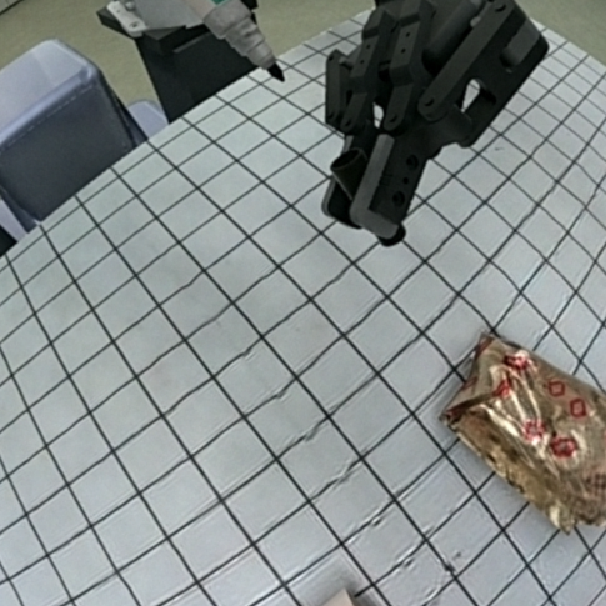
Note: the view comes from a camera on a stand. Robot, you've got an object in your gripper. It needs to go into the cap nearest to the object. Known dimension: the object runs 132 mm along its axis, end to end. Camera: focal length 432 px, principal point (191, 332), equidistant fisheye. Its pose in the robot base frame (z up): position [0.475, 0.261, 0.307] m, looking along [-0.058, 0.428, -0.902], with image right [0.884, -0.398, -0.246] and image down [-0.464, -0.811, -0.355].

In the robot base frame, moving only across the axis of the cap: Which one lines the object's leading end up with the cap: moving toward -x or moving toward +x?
+x
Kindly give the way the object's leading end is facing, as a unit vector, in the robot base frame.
[0.26, -0.63, -0.73]
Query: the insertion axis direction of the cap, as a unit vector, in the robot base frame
[0.25, -0.60, -0.76]
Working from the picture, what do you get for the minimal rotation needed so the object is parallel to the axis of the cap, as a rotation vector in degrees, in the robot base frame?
[2, 1, 0]
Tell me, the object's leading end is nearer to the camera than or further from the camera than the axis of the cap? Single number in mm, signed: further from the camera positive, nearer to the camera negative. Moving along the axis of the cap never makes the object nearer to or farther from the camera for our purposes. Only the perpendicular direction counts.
-3
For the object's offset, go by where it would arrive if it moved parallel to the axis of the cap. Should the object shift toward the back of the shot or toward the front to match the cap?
Toward the back
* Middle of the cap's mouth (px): (345, 158)
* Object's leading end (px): (284, 81)
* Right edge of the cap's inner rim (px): (358, 150)
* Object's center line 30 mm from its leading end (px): (231, 21)
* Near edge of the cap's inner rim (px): (348, 163)
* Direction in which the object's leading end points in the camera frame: [0.66, 0.65, 0.38]
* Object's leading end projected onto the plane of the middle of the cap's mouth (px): (342, 163)
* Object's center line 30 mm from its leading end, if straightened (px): (232, 20)
